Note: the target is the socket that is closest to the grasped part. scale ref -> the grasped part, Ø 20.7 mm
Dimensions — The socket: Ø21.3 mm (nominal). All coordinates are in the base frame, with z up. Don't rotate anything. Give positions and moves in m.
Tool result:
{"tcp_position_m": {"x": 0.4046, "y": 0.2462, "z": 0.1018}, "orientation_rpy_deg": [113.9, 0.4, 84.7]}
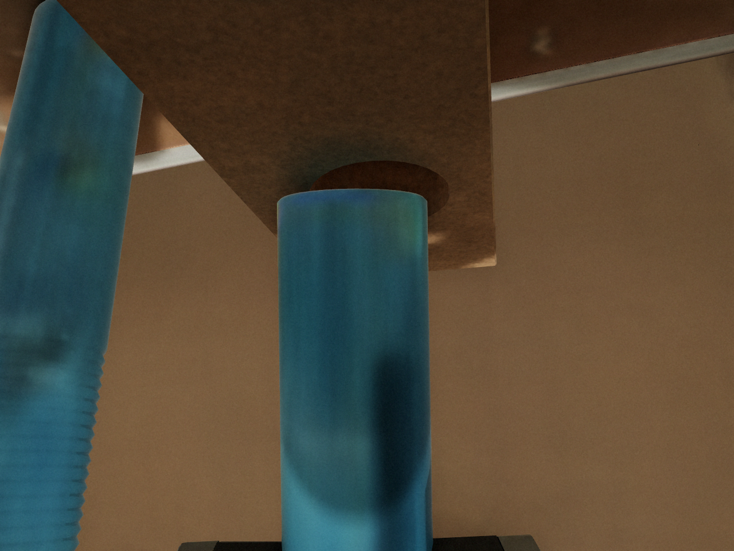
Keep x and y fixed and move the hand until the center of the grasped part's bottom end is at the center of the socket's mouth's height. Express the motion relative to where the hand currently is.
{"x": 0.0000, "y": 0.0000, "z": -0.0038}
